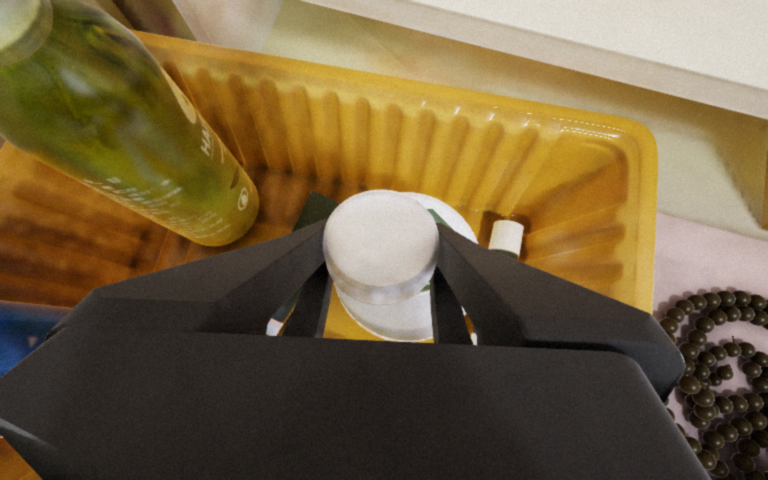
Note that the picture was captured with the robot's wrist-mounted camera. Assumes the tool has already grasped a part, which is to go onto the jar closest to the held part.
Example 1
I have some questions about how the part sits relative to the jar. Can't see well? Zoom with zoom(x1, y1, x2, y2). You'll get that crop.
zoom(260, 170, 500, 410)
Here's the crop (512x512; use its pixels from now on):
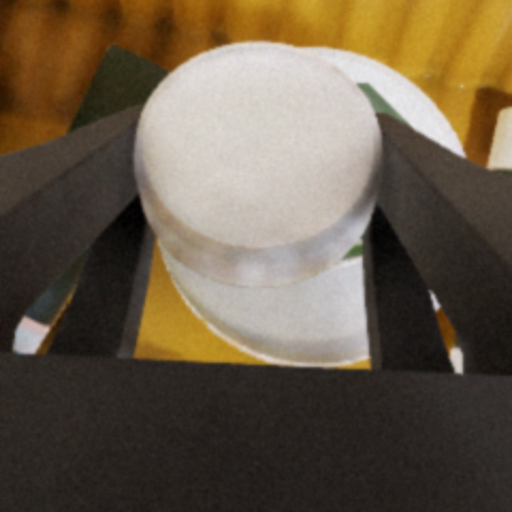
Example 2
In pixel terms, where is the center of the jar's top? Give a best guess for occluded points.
[334, 158]
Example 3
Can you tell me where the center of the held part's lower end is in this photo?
[258, 175]
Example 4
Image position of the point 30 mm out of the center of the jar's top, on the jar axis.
[355, 94]
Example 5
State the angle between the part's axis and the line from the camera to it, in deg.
29 deg
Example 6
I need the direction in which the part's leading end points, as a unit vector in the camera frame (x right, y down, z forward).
[-0.01, 0.51, 0.86]
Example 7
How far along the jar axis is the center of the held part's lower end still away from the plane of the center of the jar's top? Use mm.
15 mm
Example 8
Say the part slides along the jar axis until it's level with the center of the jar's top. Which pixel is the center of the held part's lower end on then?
[258, 199]
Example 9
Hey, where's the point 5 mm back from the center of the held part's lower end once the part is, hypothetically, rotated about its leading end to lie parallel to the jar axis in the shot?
[258, 166]
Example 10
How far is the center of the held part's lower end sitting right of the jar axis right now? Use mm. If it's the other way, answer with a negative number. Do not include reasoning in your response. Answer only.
-12
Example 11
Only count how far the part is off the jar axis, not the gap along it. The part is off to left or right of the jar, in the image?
Left
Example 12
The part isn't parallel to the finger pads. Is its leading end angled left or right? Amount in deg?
0 deg
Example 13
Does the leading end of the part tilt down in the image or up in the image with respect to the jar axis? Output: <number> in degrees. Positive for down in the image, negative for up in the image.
16
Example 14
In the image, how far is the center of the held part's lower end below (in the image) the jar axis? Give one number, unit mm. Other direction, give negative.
6
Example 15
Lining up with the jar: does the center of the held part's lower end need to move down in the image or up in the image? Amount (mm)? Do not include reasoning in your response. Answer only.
up, 6 mm
